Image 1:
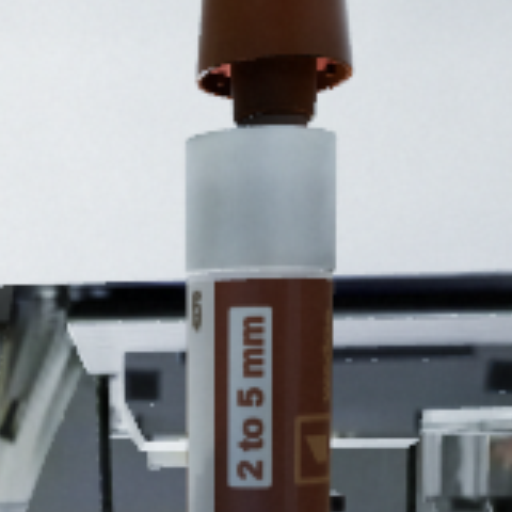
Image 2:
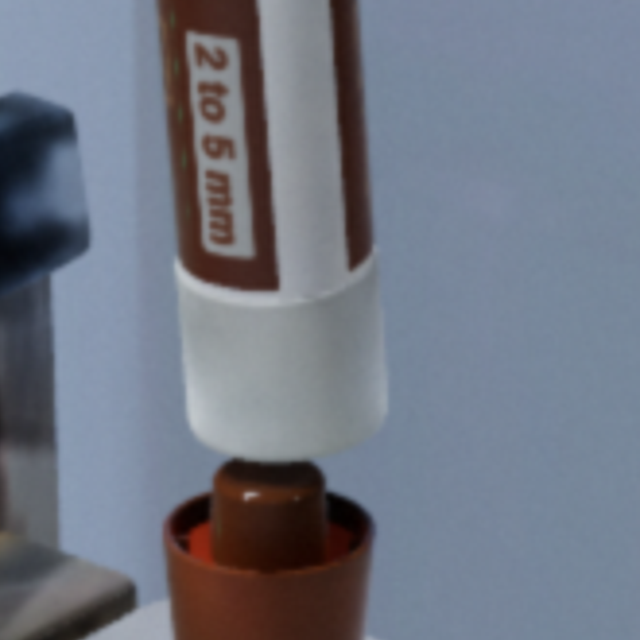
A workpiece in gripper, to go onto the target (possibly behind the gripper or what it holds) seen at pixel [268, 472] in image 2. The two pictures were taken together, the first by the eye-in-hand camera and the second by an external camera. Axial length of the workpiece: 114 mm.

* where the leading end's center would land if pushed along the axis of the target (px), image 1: (259, 112)
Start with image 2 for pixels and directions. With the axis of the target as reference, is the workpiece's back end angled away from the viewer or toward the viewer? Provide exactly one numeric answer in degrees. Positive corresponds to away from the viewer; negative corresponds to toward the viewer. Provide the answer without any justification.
-4
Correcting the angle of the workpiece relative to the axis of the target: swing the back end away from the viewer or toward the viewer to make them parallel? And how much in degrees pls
4° away
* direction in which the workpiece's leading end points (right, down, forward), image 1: [-0.02, -0.99, -0.13]
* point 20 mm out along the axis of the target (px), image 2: (268, 263)
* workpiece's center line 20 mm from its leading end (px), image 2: (273, 214)
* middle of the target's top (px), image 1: (274, 123)
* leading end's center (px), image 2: (288, 415)
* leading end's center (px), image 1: (260, 137)
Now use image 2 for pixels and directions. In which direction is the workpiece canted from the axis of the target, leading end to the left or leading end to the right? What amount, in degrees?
4° right
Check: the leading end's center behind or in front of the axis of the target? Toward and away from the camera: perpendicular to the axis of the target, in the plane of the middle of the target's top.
behind
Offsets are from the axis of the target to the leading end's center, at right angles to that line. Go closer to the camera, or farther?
Closer.
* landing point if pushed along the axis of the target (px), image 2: (288, 445)
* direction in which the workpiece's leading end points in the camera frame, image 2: [0.08, 0.88, 0.46]
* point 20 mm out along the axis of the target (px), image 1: (275, 288)
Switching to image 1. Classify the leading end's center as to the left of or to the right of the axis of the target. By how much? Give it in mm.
1.7 mm left
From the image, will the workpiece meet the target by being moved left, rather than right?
No
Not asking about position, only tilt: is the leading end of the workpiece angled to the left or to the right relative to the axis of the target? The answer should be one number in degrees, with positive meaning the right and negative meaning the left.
1
